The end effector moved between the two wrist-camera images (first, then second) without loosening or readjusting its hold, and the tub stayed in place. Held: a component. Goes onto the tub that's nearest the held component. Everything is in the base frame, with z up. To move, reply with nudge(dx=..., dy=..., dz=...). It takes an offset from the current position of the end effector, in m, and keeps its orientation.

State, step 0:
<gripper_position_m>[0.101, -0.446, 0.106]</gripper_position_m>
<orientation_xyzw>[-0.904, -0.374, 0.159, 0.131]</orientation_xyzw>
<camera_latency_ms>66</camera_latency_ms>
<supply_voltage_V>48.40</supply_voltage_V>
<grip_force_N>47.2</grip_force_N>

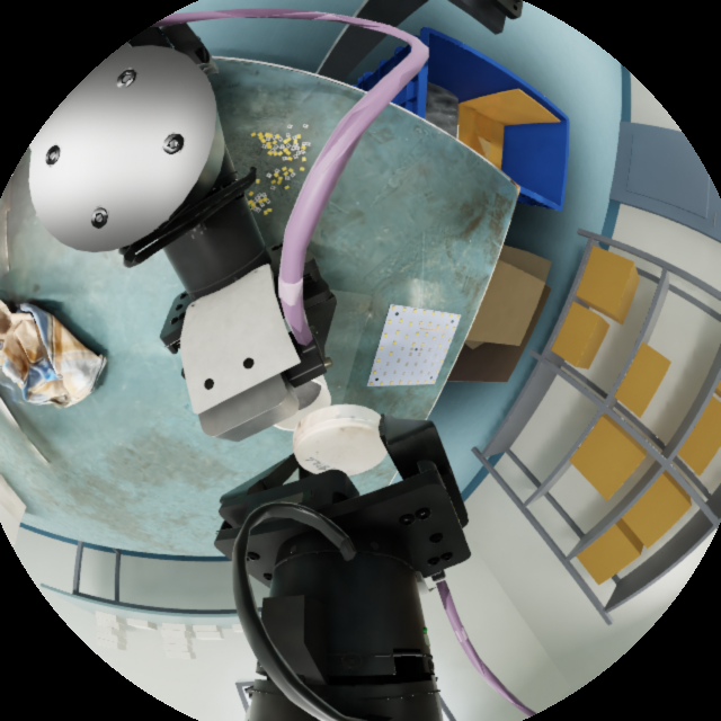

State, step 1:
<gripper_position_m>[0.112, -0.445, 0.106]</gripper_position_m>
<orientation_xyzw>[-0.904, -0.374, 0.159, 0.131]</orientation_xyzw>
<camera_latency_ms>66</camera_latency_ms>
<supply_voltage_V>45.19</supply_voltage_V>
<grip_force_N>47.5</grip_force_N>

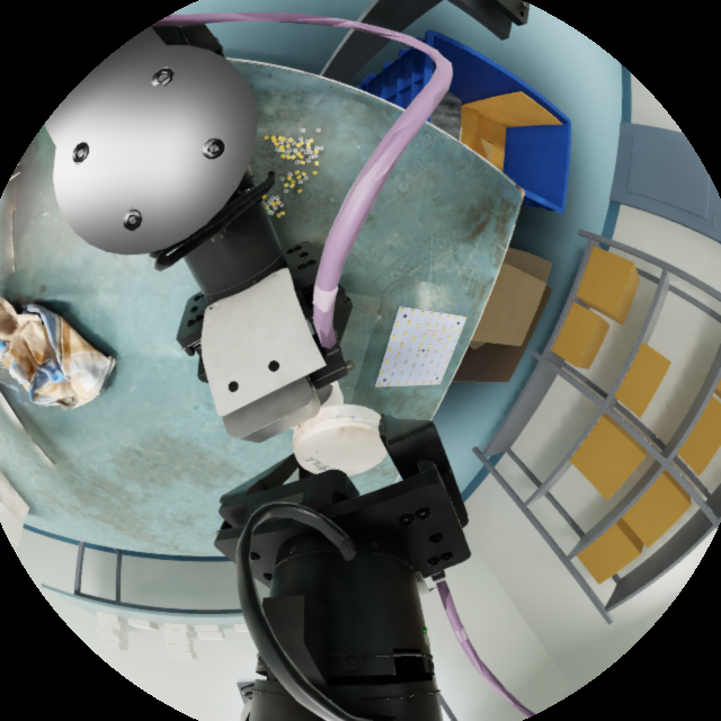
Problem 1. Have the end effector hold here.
nudge(dx=0.000, dy=0.000, dz=0.000)
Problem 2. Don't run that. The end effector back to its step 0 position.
nudge(dx=-0.011, dy=-0.001, dz=0.000)
